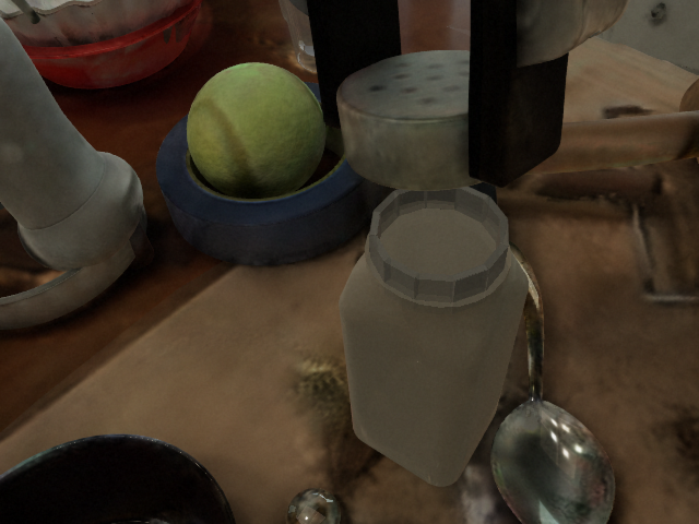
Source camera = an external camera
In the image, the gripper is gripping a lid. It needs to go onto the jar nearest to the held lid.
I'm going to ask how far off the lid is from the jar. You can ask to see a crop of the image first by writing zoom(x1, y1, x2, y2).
zoom(300, 20, 600, 320)
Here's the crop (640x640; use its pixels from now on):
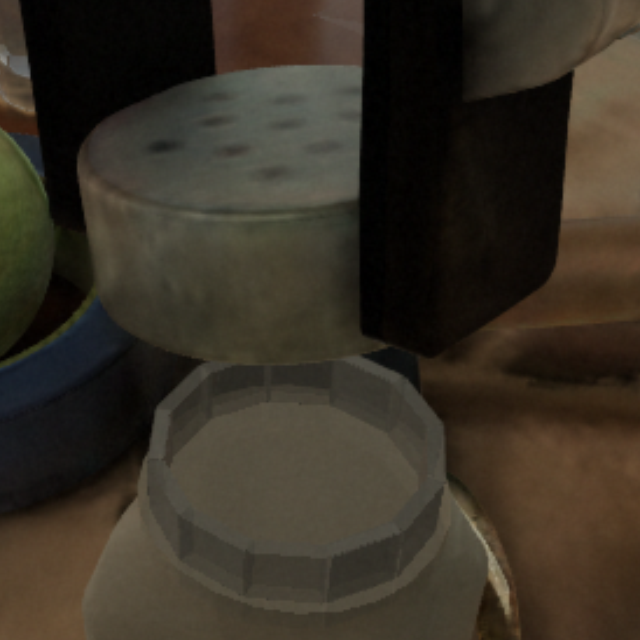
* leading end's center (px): (289, 272)
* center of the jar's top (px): (296, 442)
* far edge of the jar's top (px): (302, 341)
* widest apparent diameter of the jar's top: 298 px
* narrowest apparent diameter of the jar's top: 212 px
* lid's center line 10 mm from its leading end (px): (283, 184)
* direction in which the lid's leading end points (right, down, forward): [0.13, 0.80, 0.58]
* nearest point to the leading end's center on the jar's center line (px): (308, 280)
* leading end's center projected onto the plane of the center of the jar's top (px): (279, 434)
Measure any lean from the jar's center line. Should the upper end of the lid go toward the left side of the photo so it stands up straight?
No
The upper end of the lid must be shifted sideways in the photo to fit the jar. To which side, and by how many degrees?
Right, 6.4°
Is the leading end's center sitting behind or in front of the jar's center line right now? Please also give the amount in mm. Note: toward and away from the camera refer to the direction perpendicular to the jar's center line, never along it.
1.1 mm behind
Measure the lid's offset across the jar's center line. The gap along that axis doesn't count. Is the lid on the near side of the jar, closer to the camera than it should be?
No
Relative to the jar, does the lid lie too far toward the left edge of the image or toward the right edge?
It lies too far toward the left edge.
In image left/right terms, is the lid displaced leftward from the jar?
Yes
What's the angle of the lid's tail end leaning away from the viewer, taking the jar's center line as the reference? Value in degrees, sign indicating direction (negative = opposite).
12.3
